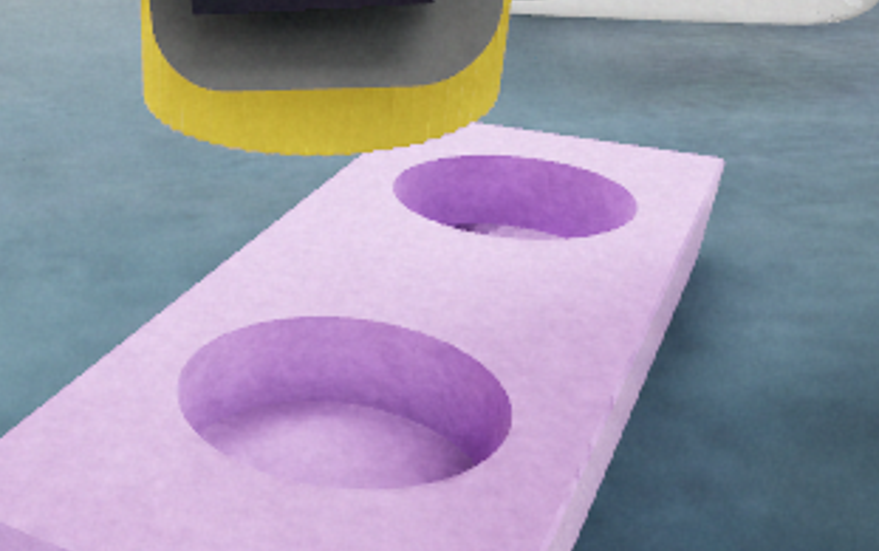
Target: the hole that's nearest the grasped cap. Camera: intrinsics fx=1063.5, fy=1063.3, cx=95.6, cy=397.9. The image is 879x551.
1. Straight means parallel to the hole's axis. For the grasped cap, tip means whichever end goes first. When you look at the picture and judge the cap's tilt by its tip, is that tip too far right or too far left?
The tip is too far right.

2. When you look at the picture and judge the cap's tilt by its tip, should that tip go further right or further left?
The tip should go further left.

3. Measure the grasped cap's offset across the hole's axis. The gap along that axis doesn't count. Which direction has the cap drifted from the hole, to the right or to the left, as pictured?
It has drifted to the left.

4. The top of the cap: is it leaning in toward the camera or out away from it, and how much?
In toward the camera, 3.8 degrees

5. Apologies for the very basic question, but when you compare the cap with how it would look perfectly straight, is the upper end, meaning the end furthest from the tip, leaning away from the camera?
No
